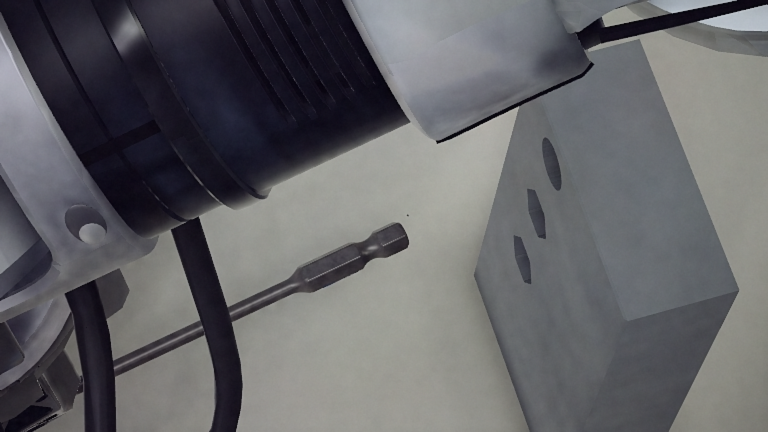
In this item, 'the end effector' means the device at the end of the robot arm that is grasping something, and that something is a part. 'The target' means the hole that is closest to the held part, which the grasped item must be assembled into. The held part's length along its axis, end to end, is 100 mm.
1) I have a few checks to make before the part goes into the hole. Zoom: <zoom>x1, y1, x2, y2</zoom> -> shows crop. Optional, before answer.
<zoom>220, 0, 620, 400</zoom>
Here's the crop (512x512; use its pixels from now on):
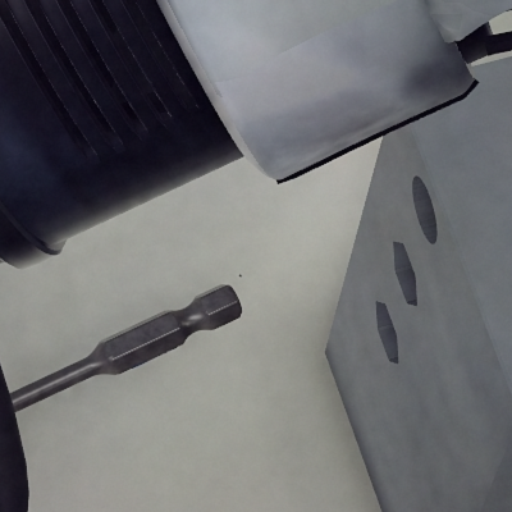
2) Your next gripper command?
Swing the part's rear end 10° toward the top of the picture, pivoting on its leading end. Shift the part 3.5 mm toward the bottom of the picture and 3.6 mm nearer to the camera. Then slide it straight in.
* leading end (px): (235, 298)
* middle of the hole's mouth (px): (405, 273)
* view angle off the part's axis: 78°
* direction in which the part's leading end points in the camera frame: [0.89, -0.41, 0.21]
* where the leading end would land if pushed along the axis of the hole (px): (395, 256)
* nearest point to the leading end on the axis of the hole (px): (244, 316)
